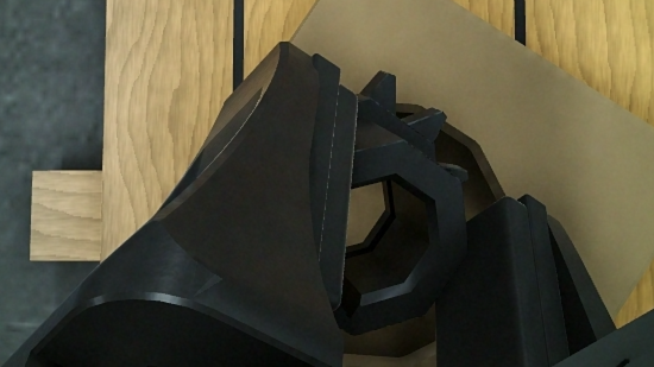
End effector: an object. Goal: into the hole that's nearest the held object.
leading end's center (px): (334, 200)
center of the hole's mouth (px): (376, 233)
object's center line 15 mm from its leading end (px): (358, 222)
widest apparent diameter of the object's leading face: 274 px
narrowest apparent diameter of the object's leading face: 243 px
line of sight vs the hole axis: 1°
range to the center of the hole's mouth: 18.8 cm
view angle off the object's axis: 25°
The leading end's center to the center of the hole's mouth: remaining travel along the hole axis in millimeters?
Can't tell exactly from nearly end-on: probably 2 to 22 mm. A side view would help.
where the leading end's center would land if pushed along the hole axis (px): (337, 201)
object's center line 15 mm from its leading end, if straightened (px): (331, 198)
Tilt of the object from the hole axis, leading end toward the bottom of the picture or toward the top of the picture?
up
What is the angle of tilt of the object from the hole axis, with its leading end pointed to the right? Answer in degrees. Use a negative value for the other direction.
-20
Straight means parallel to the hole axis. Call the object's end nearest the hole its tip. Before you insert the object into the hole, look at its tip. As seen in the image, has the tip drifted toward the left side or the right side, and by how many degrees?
The left side, 20 degrees
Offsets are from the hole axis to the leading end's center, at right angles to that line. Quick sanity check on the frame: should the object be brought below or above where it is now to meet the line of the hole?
Below
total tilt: 28°
